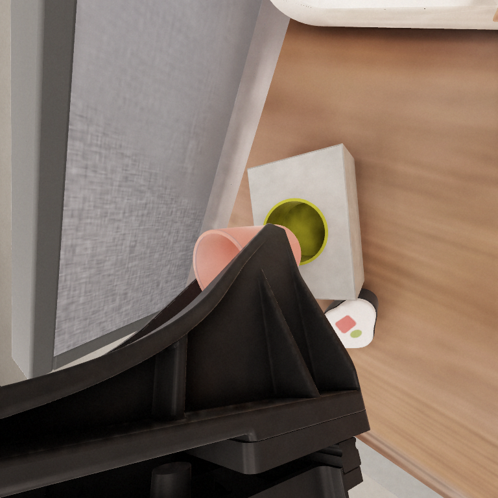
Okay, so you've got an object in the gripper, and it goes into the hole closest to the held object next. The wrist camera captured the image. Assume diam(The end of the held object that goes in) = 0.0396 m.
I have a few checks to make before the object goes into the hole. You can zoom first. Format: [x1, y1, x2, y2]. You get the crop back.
[200, 150, 370, 320]
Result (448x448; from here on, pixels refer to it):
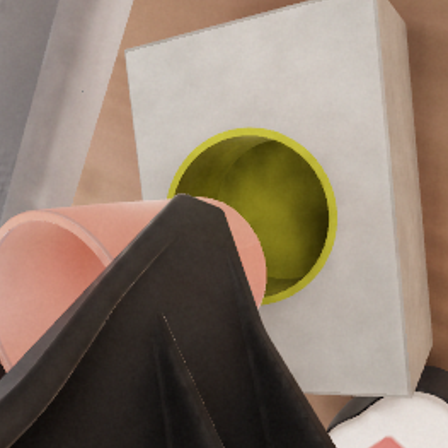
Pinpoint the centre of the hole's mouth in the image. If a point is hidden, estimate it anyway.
[245, 219]
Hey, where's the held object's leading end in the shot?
[210, 264]
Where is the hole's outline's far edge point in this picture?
[175, 241]
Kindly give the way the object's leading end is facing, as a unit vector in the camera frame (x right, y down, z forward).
[0.66, -0.23, 0.72]
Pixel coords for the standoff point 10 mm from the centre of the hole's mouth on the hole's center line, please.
[230, 222]
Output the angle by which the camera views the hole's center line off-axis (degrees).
20.2
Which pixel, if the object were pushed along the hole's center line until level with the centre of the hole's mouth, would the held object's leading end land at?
[221, 260]
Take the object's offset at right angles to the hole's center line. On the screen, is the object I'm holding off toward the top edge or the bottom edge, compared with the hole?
bottom
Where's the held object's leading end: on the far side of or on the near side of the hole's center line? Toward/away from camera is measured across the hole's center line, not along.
Far side
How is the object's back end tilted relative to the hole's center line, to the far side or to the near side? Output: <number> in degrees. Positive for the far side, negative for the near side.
13.4
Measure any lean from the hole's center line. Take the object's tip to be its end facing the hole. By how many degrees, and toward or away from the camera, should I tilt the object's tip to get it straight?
13.4 degrees, away from the camera.
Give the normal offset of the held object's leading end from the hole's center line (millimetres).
12.3
